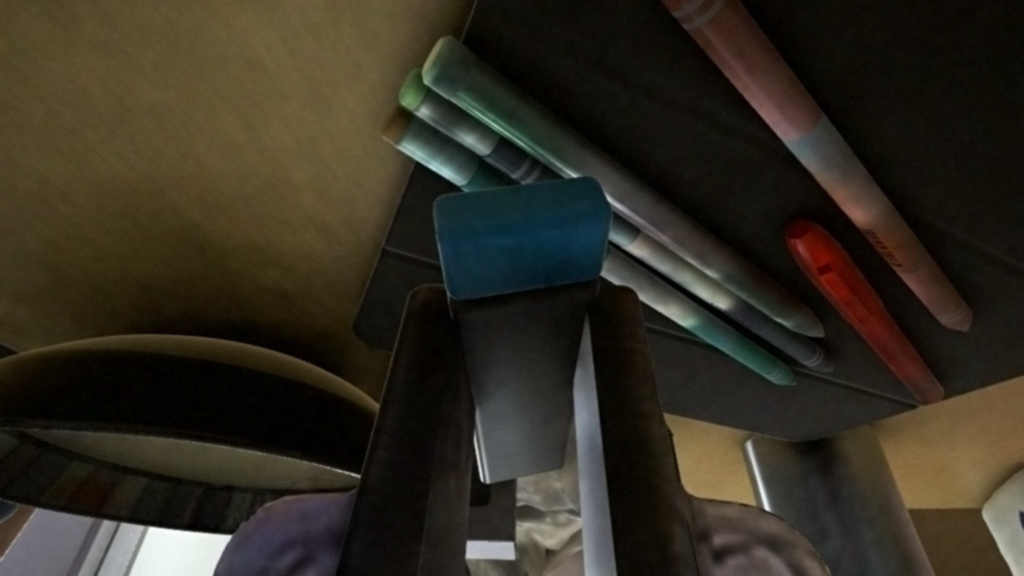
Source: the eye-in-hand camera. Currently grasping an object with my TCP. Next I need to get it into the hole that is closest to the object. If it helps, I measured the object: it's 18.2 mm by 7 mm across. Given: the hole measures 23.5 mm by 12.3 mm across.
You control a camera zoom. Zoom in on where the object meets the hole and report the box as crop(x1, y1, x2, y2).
crop(360, 226, 710, 576)
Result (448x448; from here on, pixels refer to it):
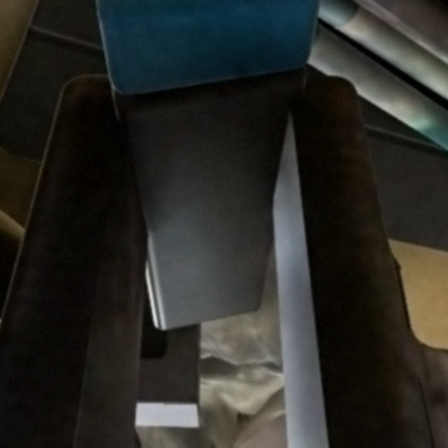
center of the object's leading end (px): (205, 302)
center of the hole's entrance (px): (113, 327)
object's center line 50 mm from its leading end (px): (206, 127)
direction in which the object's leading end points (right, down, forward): [0.01, 0.65, 0.76]
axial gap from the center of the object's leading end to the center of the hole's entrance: 34.2 mm
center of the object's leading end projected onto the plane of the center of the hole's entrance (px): (206, 348)
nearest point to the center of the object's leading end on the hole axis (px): (88, 277)
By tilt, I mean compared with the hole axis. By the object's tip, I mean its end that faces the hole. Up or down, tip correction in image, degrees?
Up 5°
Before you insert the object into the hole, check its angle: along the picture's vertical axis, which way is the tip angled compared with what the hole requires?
Down
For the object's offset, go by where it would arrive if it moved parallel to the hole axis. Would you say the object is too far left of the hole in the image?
No
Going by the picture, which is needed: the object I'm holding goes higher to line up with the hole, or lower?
higher
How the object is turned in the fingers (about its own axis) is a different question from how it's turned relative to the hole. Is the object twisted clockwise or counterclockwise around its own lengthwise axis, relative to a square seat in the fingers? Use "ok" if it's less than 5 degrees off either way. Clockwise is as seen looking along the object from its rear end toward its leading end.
counterclockwise
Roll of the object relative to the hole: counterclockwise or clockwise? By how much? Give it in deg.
counterclockwise, 13 degrees
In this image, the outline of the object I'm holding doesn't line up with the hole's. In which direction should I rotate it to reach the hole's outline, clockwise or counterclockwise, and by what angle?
Clockwise, 13°.
